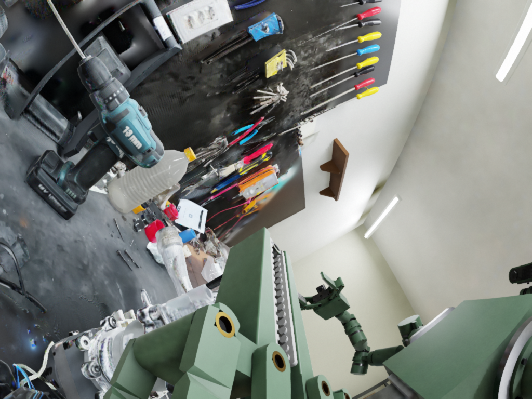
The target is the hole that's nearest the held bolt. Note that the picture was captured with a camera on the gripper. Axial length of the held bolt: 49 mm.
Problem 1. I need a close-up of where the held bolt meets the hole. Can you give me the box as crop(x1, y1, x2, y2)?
crop(180, 230, 280, 330)
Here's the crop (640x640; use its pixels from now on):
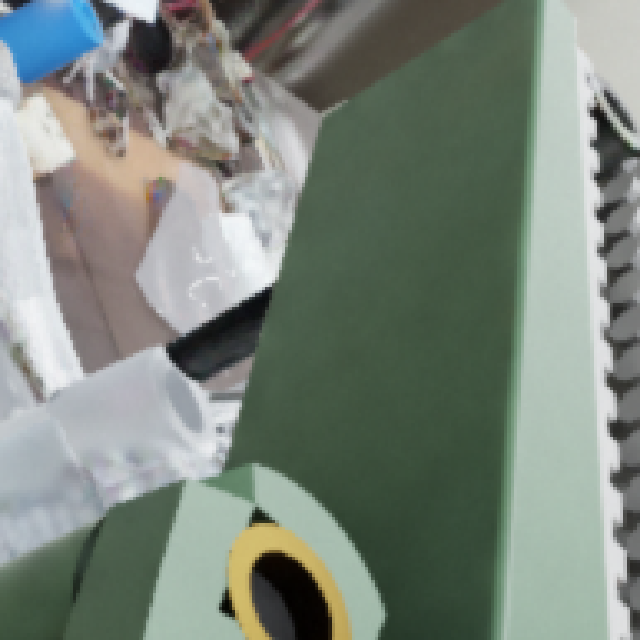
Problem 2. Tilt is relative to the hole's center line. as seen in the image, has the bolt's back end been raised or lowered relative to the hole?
it's been raised.
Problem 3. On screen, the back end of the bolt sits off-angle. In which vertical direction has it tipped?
Up
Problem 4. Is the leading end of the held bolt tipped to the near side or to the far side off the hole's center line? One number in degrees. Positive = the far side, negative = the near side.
15
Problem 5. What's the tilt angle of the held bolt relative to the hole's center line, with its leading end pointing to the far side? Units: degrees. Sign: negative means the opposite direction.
15
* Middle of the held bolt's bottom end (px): (182, 365)
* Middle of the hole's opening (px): (185, 400)
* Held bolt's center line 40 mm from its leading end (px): (530, 165)
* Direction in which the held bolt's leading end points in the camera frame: [-0.81, 0.54, 0.21]
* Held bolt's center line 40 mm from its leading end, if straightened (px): (564, 176)
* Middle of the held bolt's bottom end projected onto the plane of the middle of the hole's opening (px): (171, 369)
